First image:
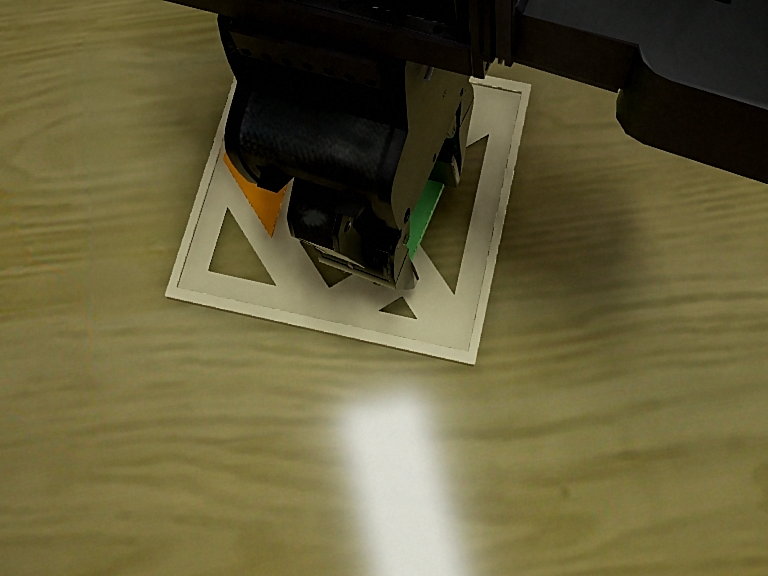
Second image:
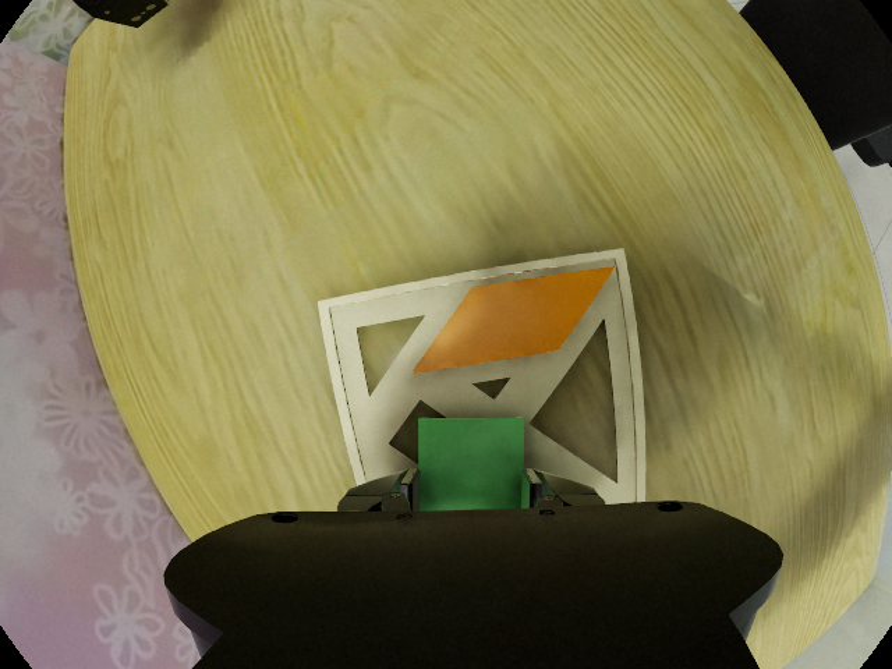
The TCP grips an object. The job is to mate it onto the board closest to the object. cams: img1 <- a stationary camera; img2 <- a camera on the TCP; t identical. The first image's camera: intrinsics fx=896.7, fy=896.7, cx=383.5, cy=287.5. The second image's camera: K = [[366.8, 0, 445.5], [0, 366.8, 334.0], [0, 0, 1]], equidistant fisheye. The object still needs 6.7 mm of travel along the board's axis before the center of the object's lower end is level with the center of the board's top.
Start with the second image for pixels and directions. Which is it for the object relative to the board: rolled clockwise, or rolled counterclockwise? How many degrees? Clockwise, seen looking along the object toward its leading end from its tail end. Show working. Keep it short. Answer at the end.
Across its leading end, its midline runs from [419, 468] to [522, 468]
Matched to the board, that would run from [419, 476] to [522, 460]
So it's rolled about 9° clockwise
So: clockwise, 9°

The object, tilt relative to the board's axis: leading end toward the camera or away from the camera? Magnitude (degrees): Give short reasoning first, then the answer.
Leading end at [471, 469]
10 mm back along its center line: [471, 474]
If it were straight, that would be at [470, 479]
The difference has a component of 4.4 px toward the camera
At about 2.29 px/mm, that's 4.4 / 2.29 = 1.9 mm
Its tail end leans asin(1.9 / 10) = 11° that way, so its leading end points away from the camera
So: away, 11°

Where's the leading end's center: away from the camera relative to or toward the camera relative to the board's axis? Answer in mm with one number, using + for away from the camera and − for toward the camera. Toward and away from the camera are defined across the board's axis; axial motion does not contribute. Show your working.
The second image: leading end at [471, 469], board at [496, 428]
The first image: leading end at [378, 215], board at [355, 187]
Let g be the gap along the axis, d the offset away from the second image's camera, and s the offset to the right in the second image
s ≈ -11.9 mm
In the second image it looks 14.5 mm out along the axis: 0.32 g + 0.94 d + 0.11 s = 14.5
In the first image it looks -12.3 mm out along the axis: 0.41 g - 0.35 d + 0.84 s = -12.3
Solving: g = 6.8 mm, d = 14.5 mm
So: 14.5
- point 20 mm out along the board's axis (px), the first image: [353, 167]
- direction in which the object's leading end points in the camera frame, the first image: [0.18, 0.38, 0.91]
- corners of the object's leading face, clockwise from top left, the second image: [418, 417], [523, 417], [521, 515], [419, 515]
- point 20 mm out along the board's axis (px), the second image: [500, 445]
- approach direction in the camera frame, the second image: [0.07, -0.06, 1.00]
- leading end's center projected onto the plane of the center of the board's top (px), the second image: [471, 462]
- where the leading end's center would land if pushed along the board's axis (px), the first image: [379, 221]
